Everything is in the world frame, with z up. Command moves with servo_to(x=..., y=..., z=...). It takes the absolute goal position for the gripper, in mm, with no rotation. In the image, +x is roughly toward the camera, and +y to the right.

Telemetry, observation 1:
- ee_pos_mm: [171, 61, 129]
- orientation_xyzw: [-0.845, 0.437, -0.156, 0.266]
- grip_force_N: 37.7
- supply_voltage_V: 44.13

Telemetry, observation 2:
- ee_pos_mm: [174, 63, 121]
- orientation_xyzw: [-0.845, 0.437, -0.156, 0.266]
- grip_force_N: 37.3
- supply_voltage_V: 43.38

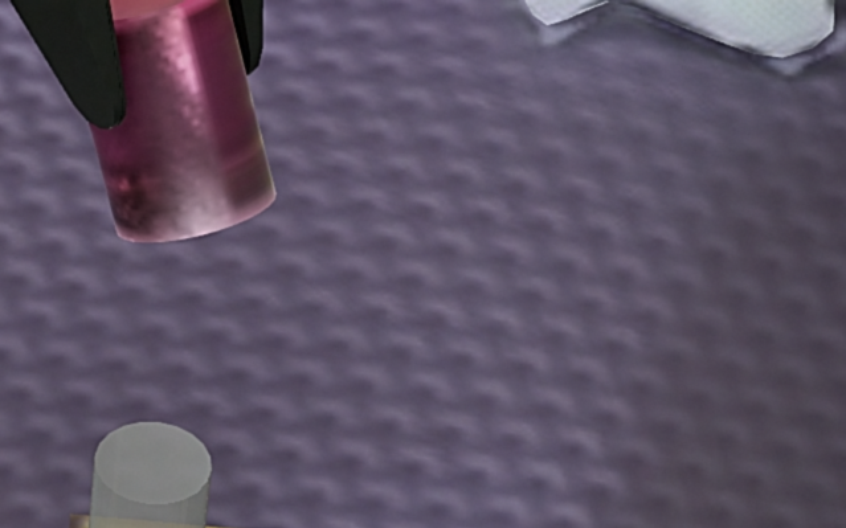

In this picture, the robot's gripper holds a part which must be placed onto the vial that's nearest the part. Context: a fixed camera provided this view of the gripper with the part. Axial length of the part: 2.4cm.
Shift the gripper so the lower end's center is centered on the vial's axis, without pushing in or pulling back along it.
servo_to(x=174, y=61, z=121)

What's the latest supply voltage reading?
43.38 V

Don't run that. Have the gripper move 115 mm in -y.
servo_to(x=174, y=-52, z=121)
